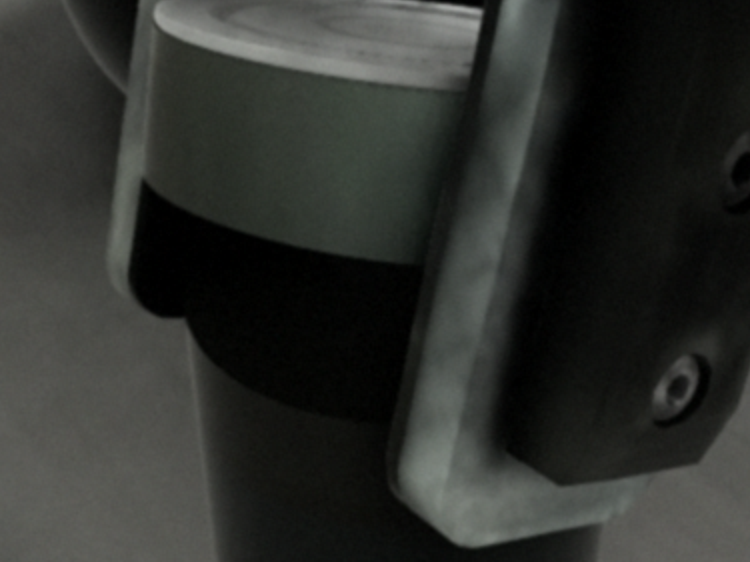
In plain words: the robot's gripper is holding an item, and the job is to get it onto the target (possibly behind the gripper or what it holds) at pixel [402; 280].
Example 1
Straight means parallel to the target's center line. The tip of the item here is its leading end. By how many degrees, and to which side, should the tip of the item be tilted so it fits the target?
9° to the right
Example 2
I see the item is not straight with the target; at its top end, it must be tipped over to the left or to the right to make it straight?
It must be tipped to the left.
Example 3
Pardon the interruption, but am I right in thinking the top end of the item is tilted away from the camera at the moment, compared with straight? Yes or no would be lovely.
Yes
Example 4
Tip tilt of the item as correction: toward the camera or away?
As correction, the tip should be tilted 16° away from the camera.
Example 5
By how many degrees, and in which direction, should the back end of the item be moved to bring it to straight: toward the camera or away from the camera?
16°, toward the camera
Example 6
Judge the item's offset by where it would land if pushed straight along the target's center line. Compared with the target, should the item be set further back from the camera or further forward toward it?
Further back
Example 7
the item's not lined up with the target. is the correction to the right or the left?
to the right
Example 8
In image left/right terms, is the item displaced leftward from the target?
Yes
